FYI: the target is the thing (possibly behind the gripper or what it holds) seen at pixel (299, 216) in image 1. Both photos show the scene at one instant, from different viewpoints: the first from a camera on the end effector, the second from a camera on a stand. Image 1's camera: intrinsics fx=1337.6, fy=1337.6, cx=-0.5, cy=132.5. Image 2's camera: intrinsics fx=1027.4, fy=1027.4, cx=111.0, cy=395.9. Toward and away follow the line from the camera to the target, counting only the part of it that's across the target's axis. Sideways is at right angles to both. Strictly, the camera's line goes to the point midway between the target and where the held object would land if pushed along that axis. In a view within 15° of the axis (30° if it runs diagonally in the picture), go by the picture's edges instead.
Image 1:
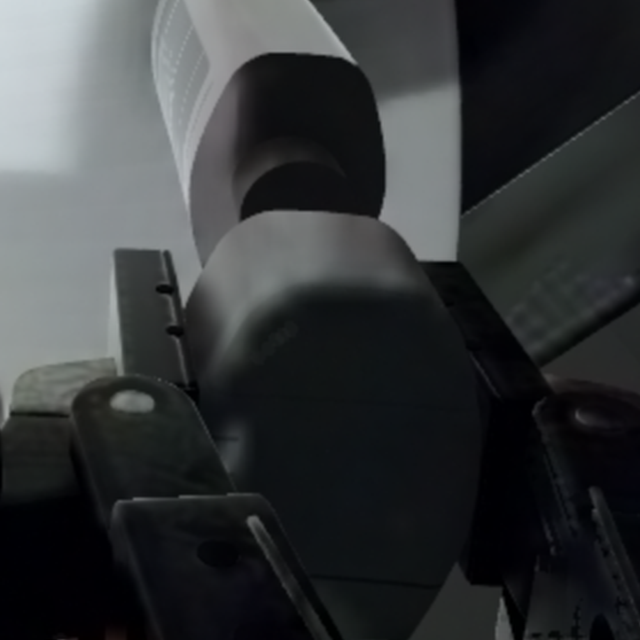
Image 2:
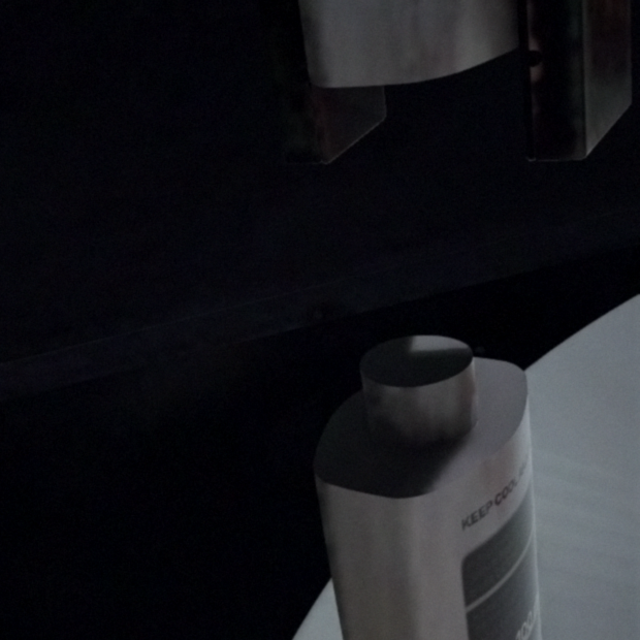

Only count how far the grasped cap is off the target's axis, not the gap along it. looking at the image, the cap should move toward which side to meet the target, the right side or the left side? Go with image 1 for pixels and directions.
the right side

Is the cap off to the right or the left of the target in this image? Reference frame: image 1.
The left

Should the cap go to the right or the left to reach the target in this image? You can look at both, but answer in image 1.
The right
